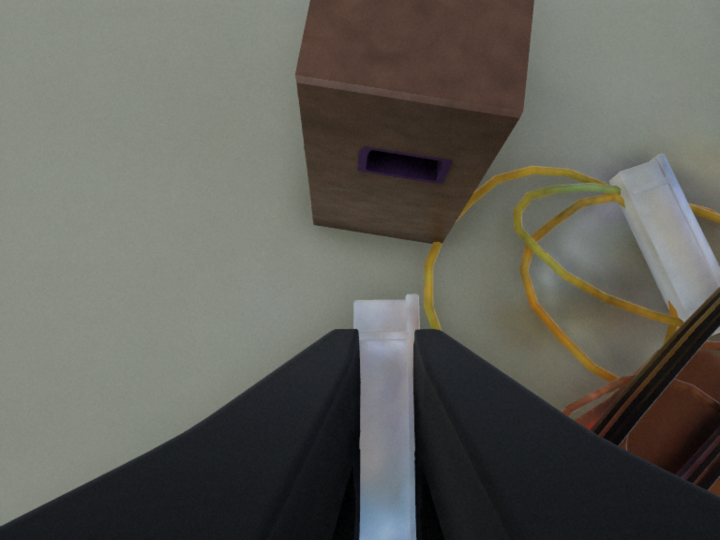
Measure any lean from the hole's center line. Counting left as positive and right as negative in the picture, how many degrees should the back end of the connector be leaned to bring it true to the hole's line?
8.7°
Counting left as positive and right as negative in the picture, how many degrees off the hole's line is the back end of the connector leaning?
-8.7°
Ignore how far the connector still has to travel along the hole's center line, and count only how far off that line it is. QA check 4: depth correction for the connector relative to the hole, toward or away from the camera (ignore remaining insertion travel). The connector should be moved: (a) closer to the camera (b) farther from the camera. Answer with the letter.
a
